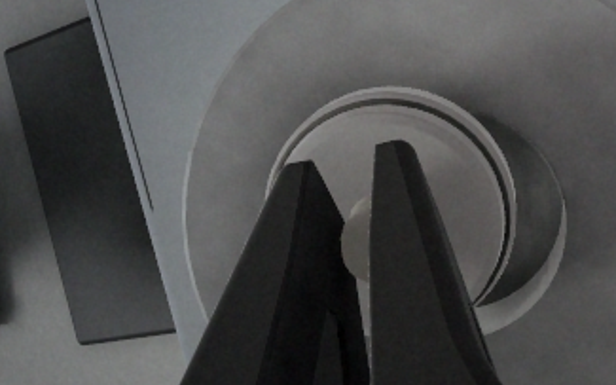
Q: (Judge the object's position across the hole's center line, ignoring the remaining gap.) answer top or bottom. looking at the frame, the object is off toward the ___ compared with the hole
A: top
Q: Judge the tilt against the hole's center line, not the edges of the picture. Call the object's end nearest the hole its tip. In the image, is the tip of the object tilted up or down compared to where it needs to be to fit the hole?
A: up
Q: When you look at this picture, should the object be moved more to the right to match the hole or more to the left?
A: right
